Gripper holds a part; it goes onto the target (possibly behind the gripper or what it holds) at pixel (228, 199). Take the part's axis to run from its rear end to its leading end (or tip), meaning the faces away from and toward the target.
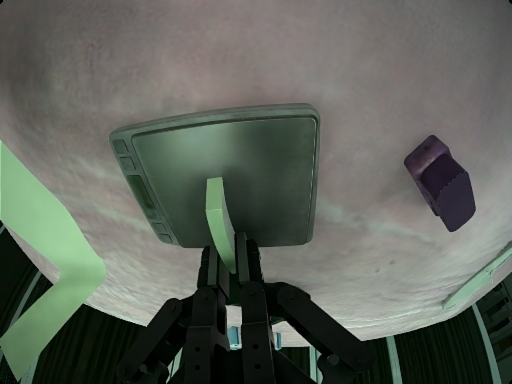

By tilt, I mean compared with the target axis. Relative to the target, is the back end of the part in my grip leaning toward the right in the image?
Yes

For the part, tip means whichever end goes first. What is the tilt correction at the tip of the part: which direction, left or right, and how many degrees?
Right, 10°

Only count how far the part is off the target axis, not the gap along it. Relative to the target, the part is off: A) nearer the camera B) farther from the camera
B

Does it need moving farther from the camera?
No.

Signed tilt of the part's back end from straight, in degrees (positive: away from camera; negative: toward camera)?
+8°

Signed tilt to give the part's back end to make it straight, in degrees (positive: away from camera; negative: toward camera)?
-8°

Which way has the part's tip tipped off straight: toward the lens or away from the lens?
Toward the lens, by 8°.
